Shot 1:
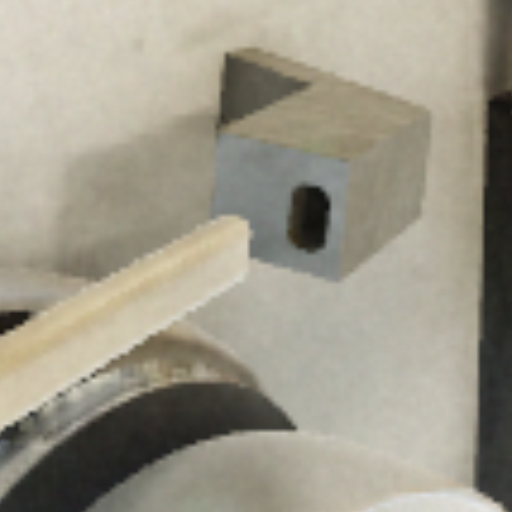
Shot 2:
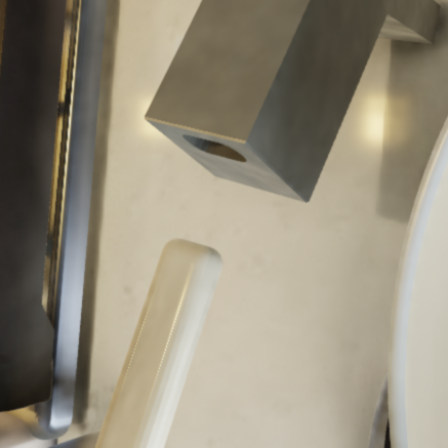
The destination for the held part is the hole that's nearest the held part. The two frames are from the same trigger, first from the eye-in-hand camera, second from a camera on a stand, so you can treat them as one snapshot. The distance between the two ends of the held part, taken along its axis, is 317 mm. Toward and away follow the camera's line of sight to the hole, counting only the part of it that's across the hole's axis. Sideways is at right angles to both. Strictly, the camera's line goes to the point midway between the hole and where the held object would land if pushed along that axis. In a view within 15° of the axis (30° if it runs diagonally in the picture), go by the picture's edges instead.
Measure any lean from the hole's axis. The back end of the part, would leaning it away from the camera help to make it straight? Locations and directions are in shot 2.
No
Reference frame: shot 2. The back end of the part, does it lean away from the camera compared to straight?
Yes
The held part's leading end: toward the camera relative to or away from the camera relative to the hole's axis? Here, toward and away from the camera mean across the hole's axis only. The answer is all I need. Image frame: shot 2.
away
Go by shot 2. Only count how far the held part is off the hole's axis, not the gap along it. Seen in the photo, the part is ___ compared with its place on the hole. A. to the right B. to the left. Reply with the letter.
A
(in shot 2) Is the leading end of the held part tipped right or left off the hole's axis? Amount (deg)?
left, 7°
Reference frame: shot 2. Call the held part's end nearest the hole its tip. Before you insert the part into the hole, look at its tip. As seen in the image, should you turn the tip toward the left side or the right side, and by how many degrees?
The right side, 7 degrees
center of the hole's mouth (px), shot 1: (308, 218)
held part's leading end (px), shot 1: (239, 243)
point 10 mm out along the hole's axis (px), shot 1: (290, 230)
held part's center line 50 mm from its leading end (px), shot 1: (91, 326)
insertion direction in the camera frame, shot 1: [0.45, -0.14, 0.88]
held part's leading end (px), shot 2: (197, 242)
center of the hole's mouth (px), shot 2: (214, 148)
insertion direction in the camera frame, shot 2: [0.41, -0.88, 0.23]
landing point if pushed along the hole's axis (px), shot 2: (233, 162)
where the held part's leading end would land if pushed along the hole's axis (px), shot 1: (280, 217)
